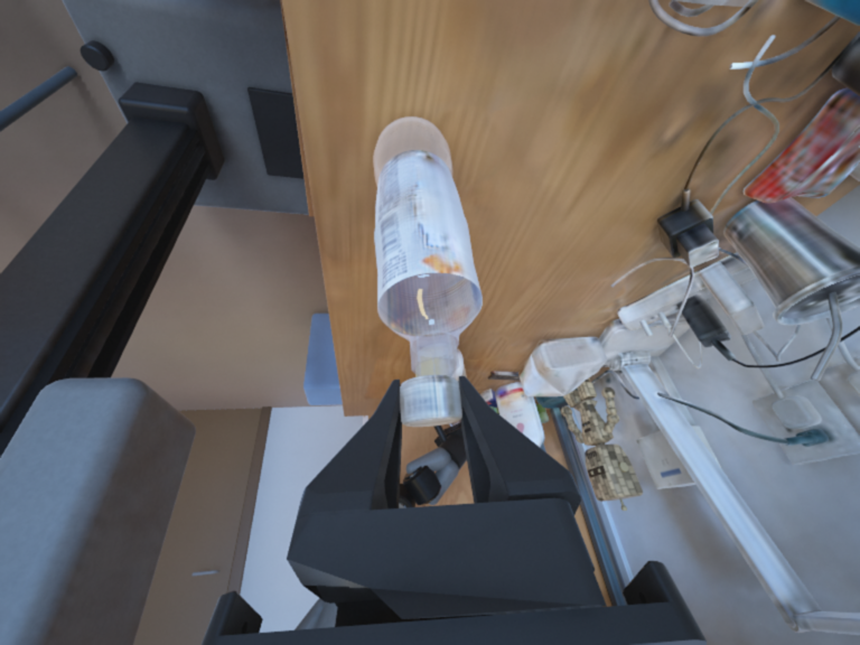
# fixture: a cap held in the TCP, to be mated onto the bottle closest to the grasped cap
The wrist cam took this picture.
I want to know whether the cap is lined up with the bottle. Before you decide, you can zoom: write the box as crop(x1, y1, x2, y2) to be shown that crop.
crop(370, 320, 500, 450)
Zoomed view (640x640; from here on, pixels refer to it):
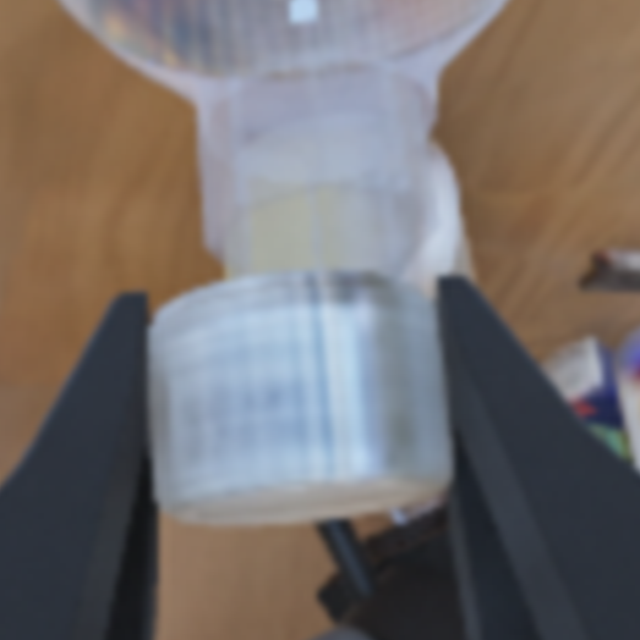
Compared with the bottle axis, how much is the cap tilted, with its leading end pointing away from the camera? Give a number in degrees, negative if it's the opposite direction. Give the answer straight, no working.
-10
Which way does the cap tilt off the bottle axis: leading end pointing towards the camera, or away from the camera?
towards
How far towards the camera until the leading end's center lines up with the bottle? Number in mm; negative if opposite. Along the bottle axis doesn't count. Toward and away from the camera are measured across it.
0.5
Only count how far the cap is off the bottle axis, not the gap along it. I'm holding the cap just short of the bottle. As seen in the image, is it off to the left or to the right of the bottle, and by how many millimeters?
To the left, 4.2 mm
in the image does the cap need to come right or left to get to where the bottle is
right
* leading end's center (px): [289, 304]
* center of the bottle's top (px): [323, 238]
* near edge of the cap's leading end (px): [283, 268]
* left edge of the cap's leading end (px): [154, 317]
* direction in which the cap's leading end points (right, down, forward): [-0.09, -0.91, 0.41]
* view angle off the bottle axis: 64°
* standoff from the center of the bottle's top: 6.6 mm
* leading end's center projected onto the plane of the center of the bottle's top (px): [283, 245]
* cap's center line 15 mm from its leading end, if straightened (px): [304, 451]
